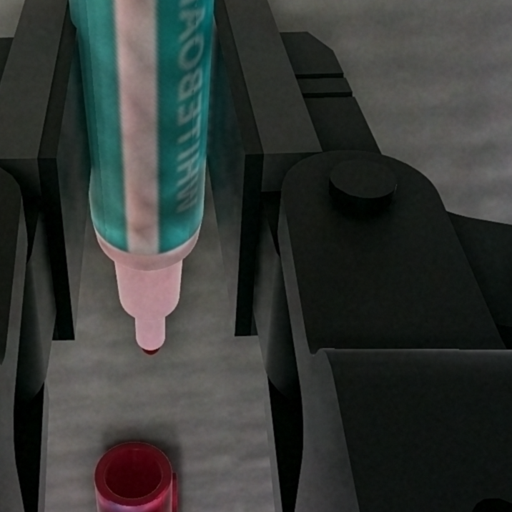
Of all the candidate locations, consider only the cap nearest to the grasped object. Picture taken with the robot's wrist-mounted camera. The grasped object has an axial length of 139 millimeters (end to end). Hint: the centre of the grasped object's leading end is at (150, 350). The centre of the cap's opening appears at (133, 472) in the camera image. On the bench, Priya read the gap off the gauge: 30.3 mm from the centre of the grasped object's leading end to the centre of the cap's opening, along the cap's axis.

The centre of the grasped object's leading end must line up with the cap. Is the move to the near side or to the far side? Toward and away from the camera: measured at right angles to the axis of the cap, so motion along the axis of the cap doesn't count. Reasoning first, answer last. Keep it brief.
Leading end at (150, 350), cap at (133, 472)
Gap along the axis ≈ 30.3 mm
Pushed straight in, it lands at (153, 460)
Its miss has a component of 10.2 px to the far side
Scale that way ≈ 4.15 px/mm
Offset = 10.2 / 4.15 = 2.5 mm
Answer: near side
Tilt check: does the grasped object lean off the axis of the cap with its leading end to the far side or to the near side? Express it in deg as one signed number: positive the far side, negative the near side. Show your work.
If it were straight, the grasped object would be seen about 46° from end-on
It's seen about 29° from end-on
Its rear end leans 46 - 29 = 17° to the near side, so its leading end points to the far side
Answer: +17
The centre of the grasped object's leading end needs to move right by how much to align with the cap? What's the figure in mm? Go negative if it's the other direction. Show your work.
Leading end at (150, 350), cap at (133, 472)
Gap along the axis ≈ 30.3 mm
Pushed straight in, it lands at (153, 460)
Its miss has a component of 21.2 px right
Scale that way ≈ 4.97 px/mm
Offset = 21.2 / 4.97 = 4.3 mm
Answer: -4.3
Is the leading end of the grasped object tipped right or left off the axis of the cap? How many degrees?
0 degrees
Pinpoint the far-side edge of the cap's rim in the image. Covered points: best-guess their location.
(132, 448)
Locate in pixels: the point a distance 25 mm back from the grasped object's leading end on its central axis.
(148, 274)
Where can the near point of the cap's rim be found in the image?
(133, 497)
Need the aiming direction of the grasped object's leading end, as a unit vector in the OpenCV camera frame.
[0.00, 0.67, 0.74]
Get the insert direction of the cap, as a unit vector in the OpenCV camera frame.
[0.01, 0.86, 0.51]
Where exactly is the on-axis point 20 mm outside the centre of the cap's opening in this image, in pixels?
(129, 401)
